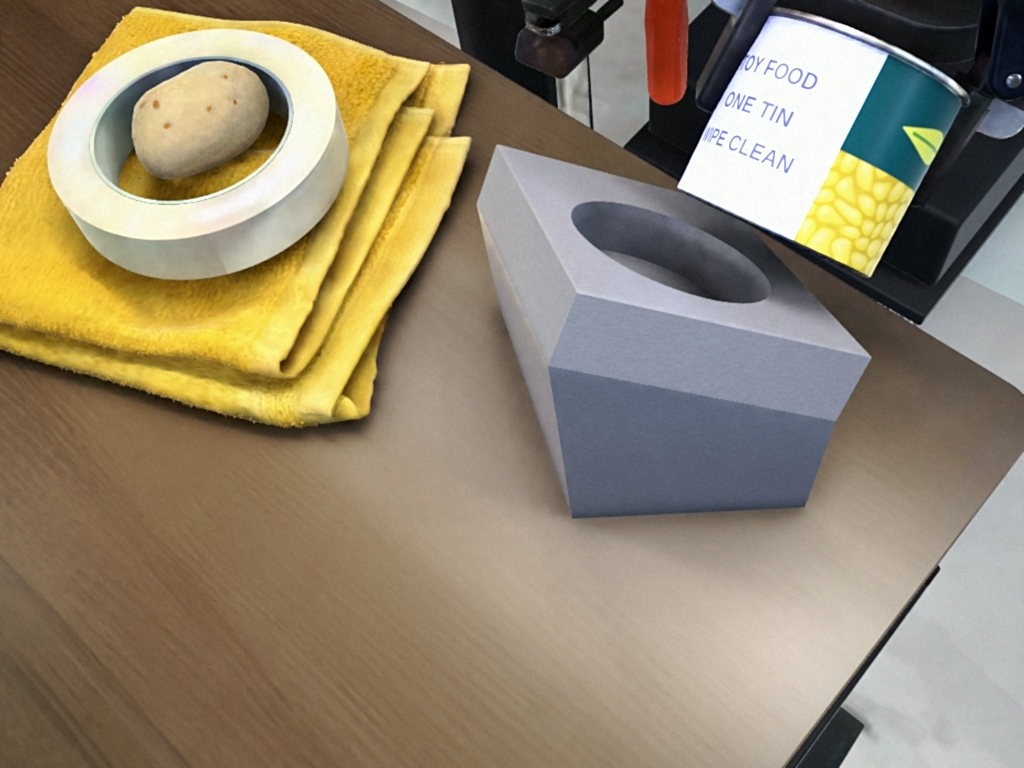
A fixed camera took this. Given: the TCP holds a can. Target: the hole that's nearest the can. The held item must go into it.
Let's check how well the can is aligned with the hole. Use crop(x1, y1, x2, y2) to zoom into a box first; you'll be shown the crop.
crop(470, 0, 1010, 540)
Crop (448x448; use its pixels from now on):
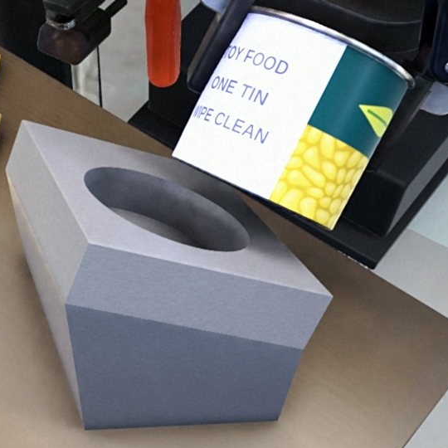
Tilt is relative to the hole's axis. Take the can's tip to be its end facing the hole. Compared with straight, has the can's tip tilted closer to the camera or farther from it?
Closer to the camera.
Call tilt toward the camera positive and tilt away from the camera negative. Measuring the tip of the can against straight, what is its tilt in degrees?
+15°
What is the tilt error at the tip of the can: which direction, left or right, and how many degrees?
Left, 2°
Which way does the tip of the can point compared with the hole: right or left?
Left
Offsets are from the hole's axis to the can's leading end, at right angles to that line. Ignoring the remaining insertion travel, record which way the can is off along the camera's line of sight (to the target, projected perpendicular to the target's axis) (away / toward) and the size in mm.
Away, 13.4 mm
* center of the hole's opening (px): (166, 206)
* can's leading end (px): (250, 193)
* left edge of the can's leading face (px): (171, 157)
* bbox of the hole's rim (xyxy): [83, 166, 249, 251]
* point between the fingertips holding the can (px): (270, 135)
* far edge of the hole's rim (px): (179, 185)
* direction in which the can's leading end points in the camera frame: [-0.41, 0.89, 0.22]
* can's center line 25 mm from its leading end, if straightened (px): (280, 130)
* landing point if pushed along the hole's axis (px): (235, 224)
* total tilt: 15 degrees
